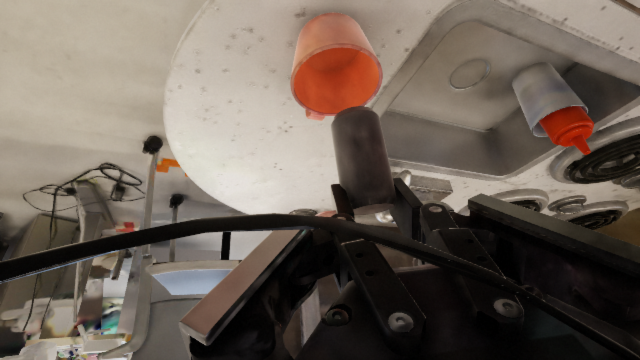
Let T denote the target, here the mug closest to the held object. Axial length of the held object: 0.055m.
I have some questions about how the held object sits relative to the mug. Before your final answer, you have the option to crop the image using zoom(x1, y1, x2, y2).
zoom(240, 30, 480, 270)
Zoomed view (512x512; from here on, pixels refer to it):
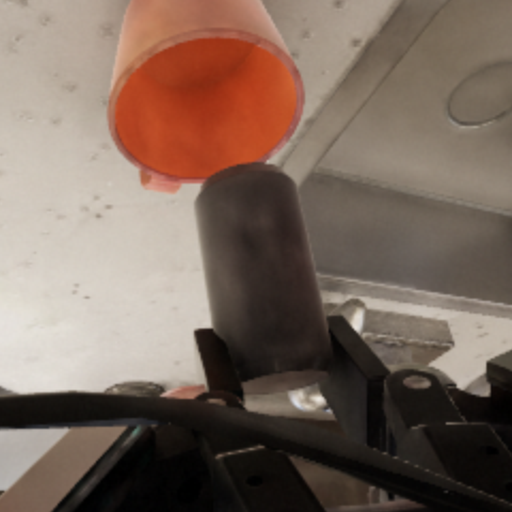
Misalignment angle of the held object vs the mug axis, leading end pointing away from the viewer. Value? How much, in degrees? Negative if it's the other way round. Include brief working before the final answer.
If it were straight, the held object would be seen about 50° from end-on
It's seen about 61° from end-on
Its rear end leans 61 - 50 = 11° away from the viewer, so its leading end points toward the viewer
So: -11
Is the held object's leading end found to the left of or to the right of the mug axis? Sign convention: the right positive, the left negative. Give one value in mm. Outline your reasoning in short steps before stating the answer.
Leading end at (242,186), mug at (206,117)
Gap along the axis ≈ 27.3 mm
Pushed straight in, it lands at (229,114)
Its miss has a component of 23.8 px to the right
Scale that way ≈ 3.47 px/mm
Offset = 23.8 / 3.47 = 6.9 mm
So: 6.9
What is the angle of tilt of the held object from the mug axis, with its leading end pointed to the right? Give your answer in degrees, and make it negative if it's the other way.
-1
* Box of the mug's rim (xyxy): [114, 38, 297, 180]
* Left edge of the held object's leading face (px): (197,195)
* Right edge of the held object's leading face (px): (288,177)
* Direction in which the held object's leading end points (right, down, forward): [-0.13, -0.94, 0.32]
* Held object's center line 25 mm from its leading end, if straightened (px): (256,262)
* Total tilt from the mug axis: 12°
